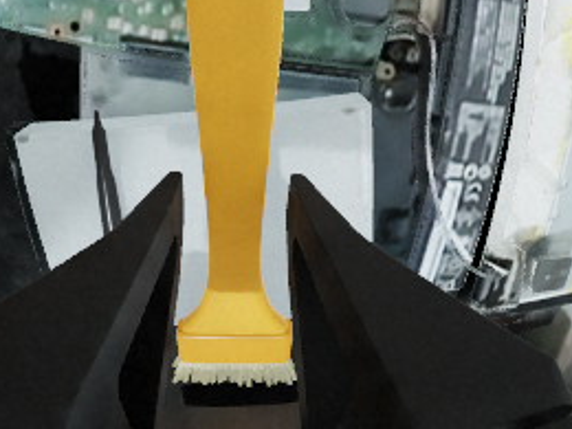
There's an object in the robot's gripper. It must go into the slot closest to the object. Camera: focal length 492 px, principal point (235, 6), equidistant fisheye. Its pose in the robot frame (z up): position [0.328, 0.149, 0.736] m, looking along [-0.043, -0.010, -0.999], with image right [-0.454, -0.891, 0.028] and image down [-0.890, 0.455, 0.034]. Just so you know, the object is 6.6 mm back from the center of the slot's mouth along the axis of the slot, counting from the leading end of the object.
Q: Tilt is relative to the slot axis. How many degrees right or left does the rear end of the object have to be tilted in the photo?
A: 5° left.

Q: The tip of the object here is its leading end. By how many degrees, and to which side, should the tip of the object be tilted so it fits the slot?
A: 5° to the right

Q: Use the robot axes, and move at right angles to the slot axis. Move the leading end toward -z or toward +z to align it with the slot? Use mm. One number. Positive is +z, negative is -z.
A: 1.6

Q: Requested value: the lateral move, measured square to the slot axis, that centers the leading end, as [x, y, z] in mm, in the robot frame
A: [-0.8, -2.1, 1.6]

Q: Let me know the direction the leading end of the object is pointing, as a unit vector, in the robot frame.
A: [-0.88, 0.45, -0.17]

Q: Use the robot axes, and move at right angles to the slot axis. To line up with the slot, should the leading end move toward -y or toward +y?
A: -y

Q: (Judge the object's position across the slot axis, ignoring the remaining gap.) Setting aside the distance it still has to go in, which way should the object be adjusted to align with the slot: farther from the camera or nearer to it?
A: Nearer

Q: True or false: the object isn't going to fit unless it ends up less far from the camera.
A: True

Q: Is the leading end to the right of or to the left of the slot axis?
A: left

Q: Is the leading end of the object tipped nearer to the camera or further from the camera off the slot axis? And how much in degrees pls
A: further, 10°
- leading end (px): (234, 377)
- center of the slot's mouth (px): (244, 393)
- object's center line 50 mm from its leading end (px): (235, 264)
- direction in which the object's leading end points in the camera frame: [0.00, 0.98, 0.20]
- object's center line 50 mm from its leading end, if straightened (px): (216, 246)
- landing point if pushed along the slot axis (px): (236, 390)
